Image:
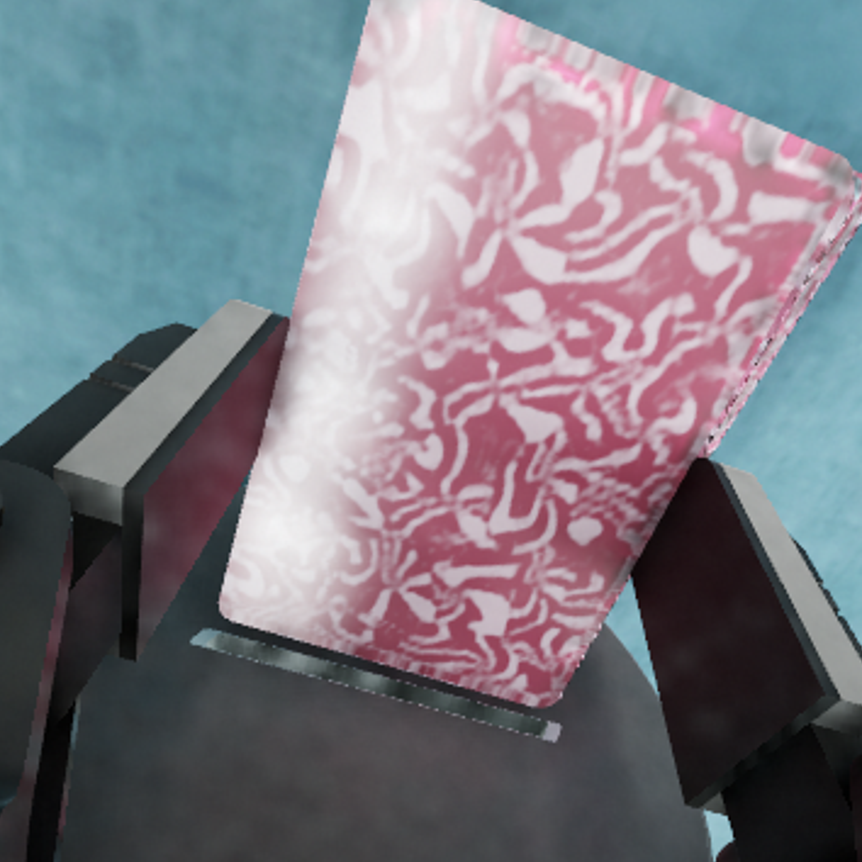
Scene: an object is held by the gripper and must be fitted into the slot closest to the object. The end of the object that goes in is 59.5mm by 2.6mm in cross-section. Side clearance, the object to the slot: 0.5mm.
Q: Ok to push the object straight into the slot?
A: No. Tilt the object's tail end 5.0° to the near side, pivoting on its leading end. Then guide it straight in.

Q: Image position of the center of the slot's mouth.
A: (384, 686)

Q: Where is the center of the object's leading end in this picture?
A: (391, 666)

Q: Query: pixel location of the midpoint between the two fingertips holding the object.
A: (476, 453)

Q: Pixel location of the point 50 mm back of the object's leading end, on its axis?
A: (506, 400)

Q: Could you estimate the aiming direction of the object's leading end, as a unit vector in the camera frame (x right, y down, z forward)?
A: [-0.35, 0.87, 0.36]

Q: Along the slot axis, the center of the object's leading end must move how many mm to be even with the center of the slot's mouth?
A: 5.0 mm

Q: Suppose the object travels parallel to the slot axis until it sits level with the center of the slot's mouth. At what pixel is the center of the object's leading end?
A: (383, 686)

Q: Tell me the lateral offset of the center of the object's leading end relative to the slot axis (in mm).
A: 0.3 mm
